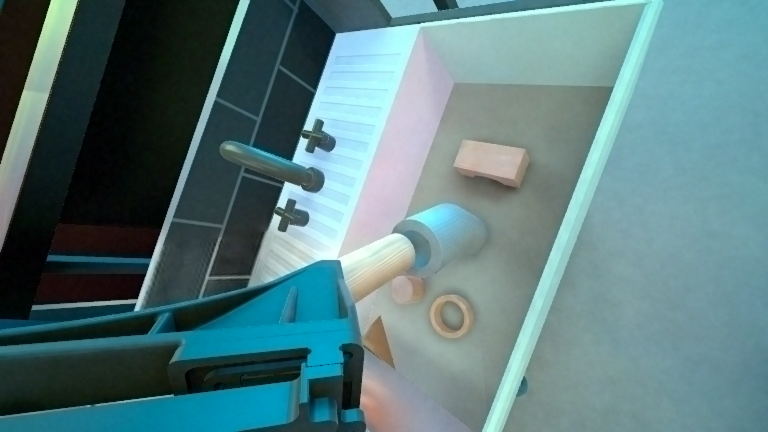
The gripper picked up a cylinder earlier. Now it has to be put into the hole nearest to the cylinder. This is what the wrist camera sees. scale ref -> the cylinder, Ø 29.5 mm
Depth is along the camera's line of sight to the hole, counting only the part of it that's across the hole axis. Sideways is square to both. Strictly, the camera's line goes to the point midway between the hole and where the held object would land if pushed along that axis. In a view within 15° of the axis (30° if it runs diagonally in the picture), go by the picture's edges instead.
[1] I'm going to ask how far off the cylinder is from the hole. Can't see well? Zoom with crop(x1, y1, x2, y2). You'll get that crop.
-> crop(340, 180, 470, 310)
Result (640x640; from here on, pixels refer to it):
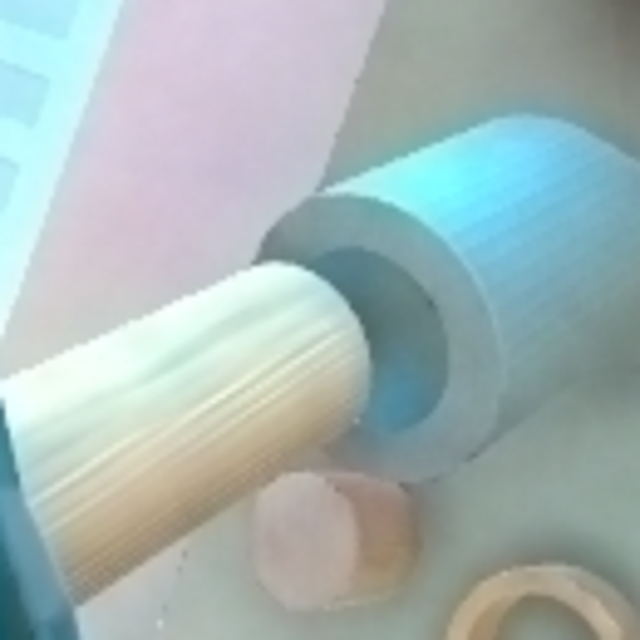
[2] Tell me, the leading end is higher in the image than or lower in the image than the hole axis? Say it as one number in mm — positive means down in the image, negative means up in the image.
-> -3.9
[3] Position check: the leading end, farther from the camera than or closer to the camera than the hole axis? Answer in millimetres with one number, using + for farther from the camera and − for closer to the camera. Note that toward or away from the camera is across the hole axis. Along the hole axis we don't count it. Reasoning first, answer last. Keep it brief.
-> Leading end at [292, 352], hole at [365, 340]
Gap along the axis ≈ 6.6 mm
Pushed straight in, it lands at [316, 339]
Its miss has a component of 42.5 px farther from the camera
Scale that way ≈ 4.68 px/mm
Offset = 42.5 / 4.68 = 9.1 mm
Answer: +9.1
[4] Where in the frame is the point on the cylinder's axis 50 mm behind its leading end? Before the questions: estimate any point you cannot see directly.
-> [74, 472]
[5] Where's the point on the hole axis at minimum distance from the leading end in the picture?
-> [341, 353]
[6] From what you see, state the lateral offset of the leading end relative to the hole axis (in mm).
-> 9.9 mm
